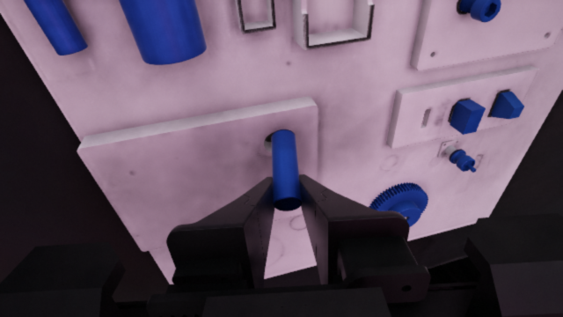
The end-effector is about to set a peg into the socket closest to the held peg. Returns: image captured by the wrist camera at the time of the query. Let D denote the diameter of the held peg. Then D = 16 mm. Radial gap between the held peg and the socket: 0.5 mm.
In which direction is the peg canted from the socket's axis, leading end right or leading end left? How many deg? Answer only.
15° right
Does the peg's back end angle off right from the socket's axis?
no
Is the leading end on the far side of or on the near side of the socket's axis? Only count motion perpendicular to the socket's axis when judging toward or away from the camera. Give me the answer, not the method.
near side
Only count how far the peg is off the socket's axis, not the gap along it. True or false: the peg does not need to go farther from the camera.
False
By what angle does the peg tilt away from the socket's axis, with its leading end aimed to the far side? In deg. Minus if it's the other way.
-11
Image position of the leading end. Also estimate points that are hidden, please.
(283, 137)
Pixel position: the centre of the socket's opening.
(276, 142)
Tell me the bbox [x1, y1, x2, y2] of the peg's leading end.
[271, 128, 295, 144]
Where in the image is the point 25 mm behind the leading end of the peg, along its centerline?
(285, 167)
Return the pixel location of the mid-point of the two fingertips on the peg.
(288, 180)
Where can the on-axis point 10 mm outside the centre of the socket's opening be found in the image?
(279, 150)
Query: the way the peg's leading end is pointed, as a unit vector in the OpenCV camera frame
[-0.04, -0.80, 0.61]
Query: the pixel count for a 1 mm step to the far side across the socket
1.2
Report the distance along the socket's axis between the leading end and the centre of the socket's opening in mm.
7 mm
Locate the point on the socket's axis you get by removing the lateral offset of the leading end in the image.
(278, 148)
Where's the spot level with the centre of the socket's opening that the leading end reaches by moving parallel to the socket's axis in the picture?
(280, 131)
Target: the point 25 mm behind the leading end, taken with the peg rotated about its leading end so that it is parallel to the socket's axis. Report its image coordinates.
(293, 159)
